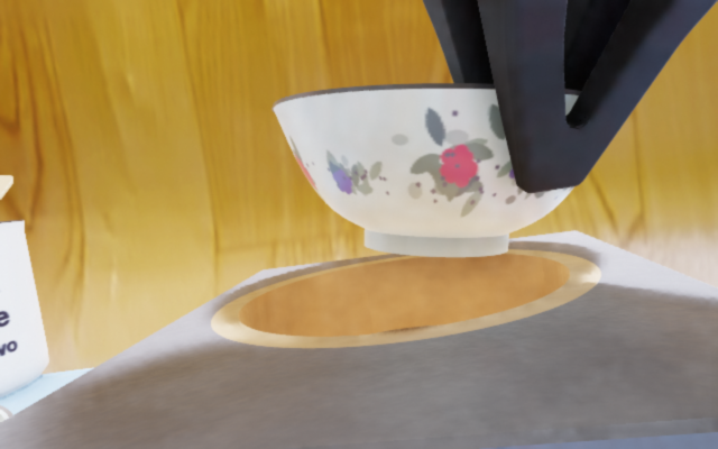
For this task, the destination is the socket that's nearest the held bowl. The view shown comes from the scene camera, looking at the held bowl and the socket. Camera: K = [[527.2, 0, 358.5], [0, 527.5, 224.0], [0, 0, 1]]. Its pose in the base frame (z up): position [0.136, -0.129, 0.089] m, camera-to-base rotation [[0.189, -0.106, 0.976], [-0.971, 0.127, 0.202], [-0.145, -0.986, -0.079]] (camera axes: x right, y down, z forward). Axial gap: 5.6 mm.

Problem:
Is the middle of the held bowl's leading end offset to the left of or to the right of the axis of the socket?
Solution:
right

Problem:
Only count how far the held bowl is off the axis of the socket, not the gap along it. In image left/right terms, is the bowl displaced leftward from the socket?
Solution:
No

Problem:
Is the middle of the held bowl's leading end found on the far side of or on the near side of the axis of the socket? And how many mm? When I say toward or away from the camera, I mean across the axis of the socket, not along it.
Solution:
20.0 mm to the far side

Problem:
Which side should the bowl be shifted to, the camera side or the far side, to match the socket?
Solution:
The camera side, 20.0 mm.

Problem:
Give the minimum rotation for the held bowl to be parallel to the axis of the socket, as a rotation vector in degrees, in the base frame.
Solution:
[-9, -1, 0]

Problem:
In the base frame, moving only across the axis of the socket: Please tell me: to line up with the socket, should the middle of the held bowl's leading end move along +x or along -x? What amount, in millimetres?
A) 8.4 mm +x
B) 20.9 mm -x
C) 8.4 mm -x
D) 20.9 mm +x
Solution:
B

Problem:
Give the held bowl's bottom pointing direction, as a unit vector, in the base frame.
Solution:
[-0.02, 0.16, -0.99]

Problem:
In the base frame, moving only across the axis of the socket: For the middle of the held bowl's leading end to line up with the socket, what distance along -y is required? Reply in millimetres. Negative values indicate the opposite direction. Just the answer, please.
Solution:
-8.4
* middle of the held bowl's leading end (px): (434, 246)
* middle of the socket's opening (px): (399, 284)
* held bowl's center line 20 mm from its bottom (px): (437, 174)
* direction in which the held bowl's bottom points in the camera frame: [-0.02, 1.00, 0.09]
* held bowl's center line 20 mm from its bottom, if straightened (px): (425, 175)
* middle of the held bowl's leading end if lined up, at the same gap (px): (396, 262)
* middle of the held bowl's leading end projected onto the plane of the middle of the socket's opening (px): (437, 265)
